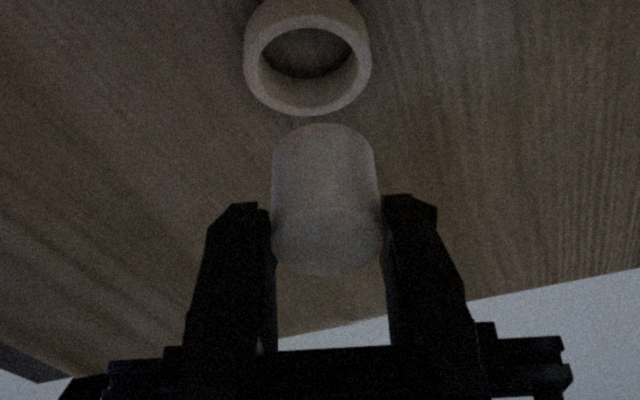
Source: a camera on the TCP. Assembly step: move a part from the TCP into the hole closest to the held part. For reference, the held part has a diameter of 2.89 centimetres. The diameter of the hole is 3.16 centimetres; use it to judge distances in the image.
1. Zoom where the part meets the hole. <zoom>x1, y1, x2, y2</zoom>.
<zoom>110, 0, 450, 340</zoom>
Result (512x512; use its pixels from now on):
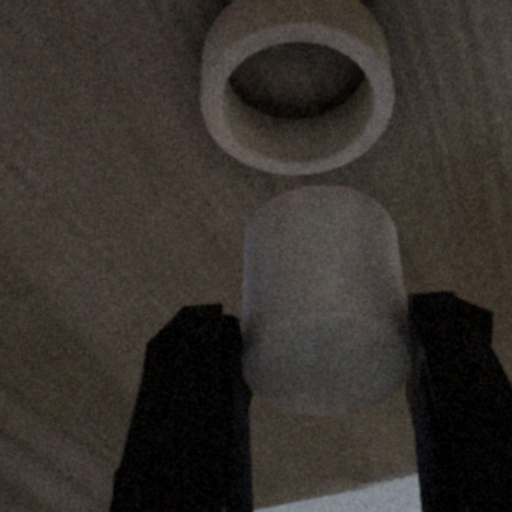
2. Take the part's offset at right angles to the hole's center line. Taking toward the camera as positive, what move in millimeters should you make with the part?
3 mm
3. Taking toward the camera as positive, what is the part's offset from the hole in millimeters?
-3 mm
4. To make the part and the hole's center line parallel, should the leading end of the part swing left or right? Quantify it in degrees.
0.5° left
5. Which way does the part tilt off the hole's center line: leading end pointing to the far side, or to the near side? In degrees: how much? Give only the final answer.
3.8° to the far side
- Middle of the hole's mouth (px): [297, 107]
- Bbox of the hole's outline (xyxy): [221, 43, 372, 162]
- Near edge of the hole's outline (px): [293, 43]
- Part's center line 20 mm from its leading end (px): [324, 323]
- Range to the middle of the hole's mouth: 18.8 cm
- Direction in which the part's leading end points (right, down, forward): [-0.04, -0.75, 0.66]
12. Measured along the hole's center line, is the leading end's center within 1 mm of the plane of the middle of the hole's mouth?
No
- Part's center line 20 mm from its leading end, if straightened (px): [326, 327]
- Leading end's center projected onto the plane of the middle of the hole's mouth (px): [312, 117]
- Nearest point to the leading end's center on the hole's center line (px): [304, 231]
